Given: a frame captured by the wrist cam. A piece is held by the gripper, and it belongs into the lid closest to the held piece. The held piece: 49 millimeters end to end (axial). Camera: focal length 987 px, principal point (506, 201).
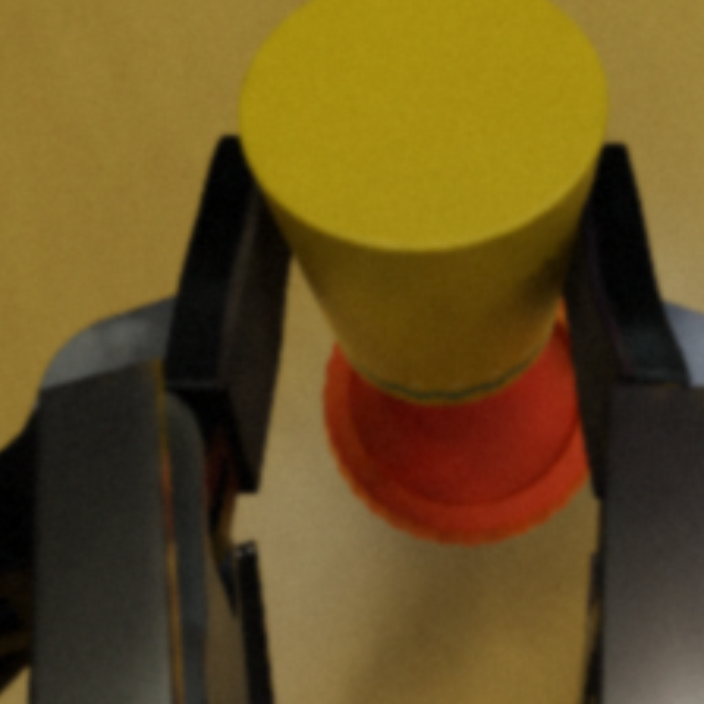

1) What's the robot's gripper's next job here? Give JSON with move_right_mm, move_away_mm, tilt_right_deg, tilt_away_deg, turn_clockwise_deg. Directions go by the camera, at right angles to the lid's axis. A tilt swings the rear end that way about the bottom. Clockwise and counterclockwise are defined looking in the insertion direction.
{"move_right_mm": 2.6, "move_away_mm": -7.1, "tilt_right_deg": 0, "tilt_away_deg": -7, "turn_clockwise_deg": 0}

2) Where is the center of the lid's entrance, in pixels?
(466, 384)

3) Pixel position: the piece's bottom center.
(444, 301)

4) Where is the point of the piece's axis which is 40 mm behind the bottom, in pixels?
(428, 141)

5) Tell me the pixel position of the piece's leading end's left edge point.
(331, 310)

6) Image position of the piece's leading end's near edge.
(450, 407)

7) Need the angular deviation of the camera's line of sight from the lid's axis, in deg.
17°

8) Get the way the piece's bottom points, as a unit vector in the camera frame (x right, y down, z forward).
[0.00, 0.57, 0.82]

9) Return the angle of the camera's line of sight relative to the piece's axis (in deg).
29°

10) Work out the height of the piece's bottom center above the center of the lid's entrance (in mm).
20.3 mm

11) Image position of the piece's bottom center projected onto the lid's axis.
(464, 344)

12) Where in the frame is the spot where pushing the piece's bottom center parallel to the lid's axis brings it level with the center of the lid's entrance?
(448, 345)
